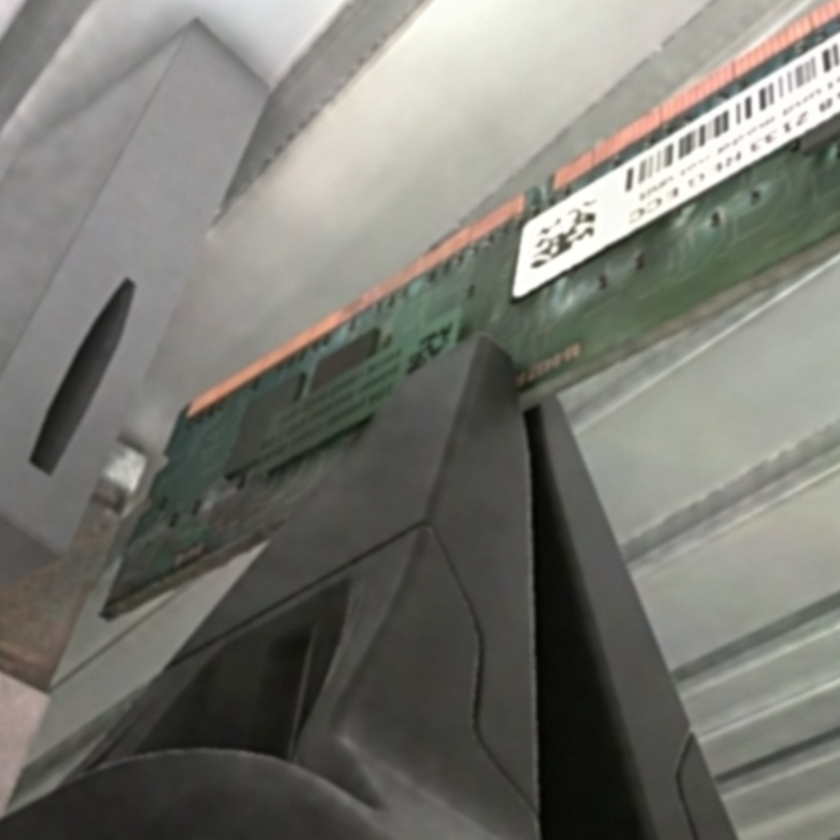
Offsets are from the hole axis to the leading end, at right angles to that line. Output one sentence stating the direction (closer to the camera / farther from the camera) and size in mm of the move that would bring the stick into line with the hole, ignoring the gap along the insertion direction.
Move it 5.5 mm farther from the camera.
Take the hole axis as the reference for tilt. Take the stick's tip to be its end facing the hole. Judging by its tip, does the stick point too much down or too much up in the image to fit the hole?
down
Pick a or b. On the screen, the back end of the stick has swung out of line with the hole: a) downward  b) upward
b
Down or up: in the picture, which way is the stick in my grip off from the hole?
down
